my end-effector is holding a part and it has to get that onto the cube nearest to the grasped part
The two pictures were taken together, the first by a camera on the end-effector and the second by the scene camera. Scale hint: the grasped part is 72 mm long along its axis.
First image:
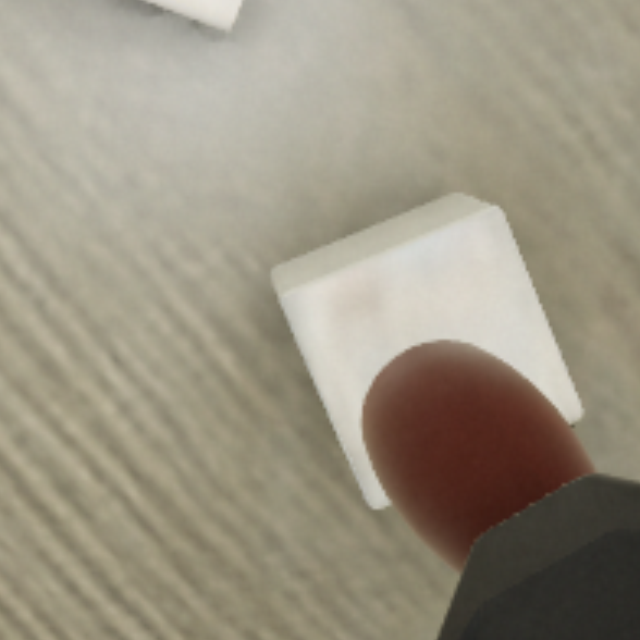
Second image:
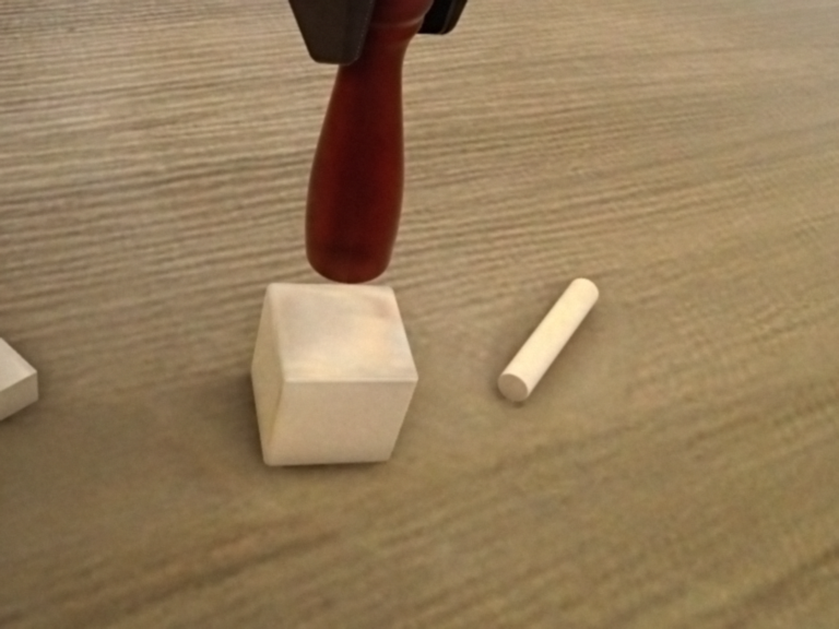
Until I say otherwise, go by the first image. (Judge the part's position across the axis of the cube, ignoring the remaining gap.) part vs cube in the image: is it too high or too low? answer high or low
low
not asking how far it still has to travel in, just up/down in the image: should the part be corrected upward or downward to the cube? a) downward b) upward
b
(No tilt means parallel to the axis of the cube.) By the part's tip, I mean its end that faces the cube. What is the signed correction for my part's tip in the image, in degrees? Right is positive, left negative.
4°
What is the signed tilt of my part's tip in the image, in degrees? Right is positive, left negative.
-4°
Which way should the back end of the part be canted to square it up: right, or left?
It should be canted left.
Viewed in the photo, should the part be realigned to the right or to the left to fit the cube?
Right
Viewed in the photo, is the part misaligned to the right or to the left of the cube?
Left
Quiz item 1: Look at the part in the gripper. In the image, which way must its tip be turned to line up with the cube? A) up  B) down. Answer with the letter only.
B
